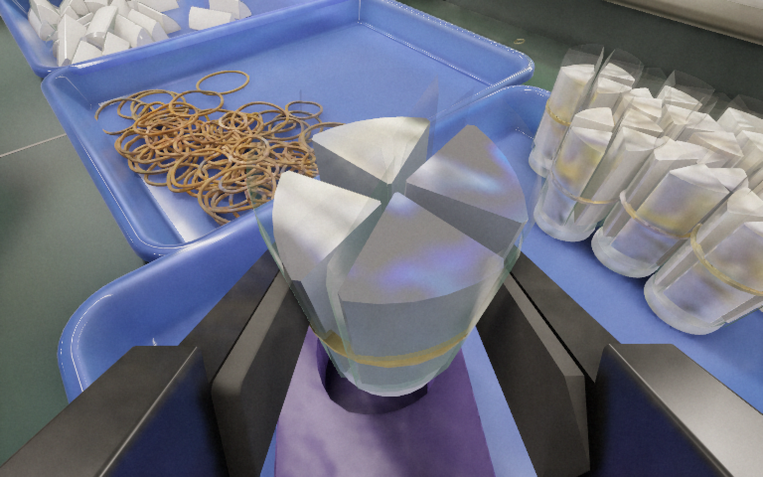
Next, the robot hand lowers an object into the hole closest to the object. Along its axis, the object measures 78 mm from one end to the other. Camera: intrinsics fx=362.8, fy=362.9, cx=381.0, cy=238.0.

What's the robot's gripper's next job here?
Swing the object's top 5 deg away from the camera, pivoting on its bottom. Shift the object 4 mm left and 1 mm towards the camera. Then slide it straight in.
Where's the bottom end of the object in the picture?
(389, 336)
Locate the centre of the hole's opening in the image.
(376, 349)
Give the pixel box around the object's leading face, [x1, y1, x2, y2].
[332, 285, 446, 397]
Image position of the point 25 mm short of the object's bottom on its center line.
(390, 303)
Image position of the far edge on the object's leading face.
(391, 284)
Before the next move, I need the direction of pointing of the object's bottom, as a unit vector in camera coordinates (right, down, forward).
[0.01, 0.56, 0.83]
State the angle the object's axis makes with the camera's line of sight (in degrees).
19
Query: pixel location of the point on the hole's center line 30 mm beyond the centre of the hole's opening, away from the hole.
(377, 305)
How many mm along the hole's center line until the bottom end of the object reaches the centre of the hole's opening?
9 mm
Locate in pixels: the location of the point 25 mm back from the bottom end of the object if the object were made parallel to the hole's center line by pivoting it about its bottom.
(392, 295)
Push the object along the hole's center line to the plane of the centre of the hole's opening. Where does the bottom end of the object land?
(388, 348)
